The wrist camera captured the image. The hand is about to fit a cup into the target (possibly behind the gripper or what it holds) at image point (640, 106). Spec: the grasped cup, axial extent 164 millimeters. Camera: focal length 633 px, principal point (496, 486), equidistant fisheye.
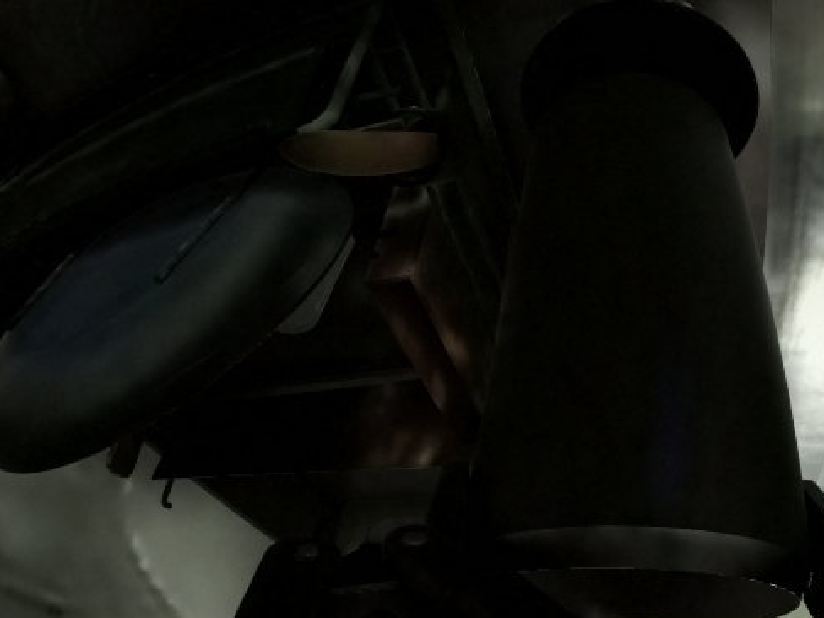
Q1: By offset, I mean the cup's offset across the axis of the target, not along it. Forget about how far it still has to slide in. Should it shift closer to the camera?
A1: Yes
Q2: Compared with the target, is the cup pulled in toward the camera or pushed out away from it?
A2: Pushed out
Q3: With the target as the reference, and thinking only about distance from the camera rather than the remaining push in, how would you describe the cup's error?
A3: Further from the camera than the target
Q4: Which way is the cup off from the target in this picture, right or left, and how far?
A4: Left, 5.7 mm
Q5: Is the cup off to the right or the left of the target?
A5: It's off to the left.
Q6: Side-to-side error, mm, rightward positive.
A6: -5.7 mm
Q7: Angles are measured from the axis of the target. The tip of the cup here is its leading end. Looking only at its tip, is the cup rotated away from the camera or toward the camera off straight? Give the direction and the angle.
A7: Toward the camera, 5.3°
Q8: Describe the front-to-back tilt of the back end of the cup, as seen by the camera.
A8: Leaning away from the camera
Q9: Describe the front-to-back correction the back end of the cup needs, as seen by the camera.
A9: Leaning toward the camera
